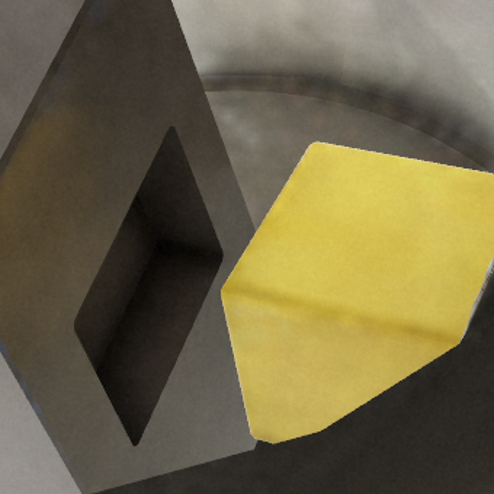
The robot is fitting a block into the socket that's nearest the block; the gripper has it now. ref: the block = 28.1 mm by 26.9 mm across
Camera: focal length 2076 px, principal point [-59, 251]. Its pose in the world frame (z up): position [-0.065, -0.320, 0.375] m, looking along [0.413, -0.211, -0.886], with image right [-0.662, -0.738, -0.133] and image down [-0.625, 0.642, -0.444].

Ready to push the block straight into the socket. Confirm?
Not yet. Roll the block 11 deg anticlockwise, as seen from its rear end. Move the block 0.34 cm toward the bottom of the picture and 0.67 cm further from the camera. Then slide it straight in.
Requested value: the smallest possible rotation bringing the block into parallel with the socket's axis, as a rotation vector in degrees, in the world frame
[0, -1, 1]
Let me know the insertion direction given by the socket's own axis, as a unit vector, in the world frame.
[0.89, 0.39, -0.24]
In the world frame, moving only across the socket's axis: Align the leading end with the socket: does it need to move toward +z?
No
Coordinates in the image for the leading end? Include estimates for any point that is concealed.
[279, 289]
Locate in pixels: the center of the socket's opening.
[153, 288]
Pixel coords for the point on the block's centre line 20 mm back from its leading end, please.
[432, 323]
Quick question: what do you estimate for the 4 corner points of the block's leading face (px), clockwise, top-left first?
[310, 136], [335, 287], [248, 440], [215, 291]
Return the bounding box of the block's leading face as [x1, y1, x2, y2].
[215, 136, 335, 440]
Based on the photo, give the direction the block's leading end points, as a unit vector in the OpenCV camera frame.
[-0.83, -0.19, 0.52]
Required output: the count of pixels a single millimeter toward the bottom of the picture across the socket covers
7.5
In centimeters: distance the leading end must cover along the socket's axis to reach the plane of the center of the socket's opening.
1.98 cm
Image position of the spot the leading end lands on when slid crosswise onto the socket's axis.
[291, 320]
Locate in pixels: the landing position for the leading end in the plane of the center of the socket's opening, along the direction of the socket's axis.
[138, 258]
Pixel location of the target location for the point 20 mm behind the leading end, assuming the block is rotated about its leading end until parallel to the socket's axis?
[433, 323]
